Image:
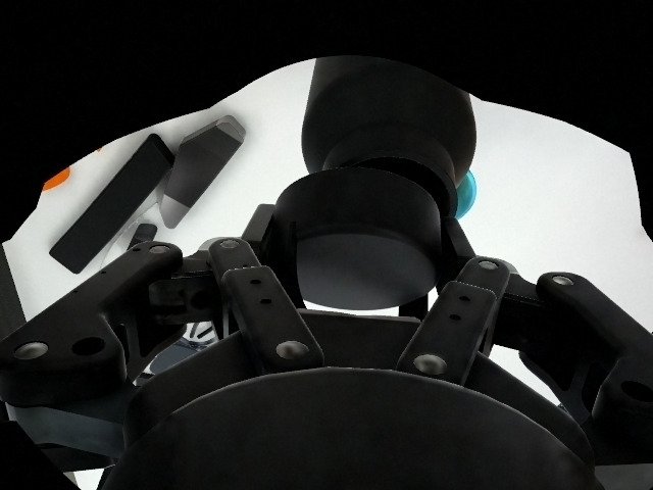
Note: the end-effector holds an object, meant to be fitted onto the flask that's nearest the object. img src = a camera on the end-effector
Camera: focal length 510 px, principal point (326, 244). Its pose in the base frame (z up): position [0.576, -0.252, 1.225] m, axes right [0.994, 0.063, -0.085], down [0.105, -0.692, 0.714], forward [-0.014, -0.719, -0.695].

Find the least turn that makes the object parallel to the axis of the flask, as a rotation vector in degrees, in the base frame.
[-13, -1, 0]
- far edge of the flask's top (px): (384, 255)
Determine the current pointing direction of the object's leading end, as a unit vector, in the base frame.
[-0.02, 0.22, -0.97]
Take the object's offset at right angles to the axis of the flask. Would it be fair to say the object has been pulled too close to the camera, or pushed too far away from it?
pulled
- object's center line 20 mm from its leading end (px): (353, 267)
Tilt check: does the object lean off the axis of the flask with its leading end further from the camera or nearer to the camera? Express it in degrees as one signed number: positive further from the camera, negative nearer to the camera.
-13
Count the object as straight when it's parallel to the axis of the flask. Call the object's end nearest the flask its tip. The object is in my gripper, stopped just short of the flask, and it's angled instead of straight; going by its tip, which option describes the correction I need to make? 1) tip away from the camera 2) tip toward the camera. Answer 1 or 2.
1
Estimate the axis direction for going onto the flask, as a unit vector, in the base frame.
[0.00, 0.00, -1.00]
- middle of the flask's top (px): (387, 207)
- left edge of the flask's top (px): (317, 205)
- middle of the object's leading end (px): (355, 219)
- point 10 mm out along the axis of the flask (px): (387, 226)
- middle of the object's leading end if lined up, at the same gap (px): (387, 222)
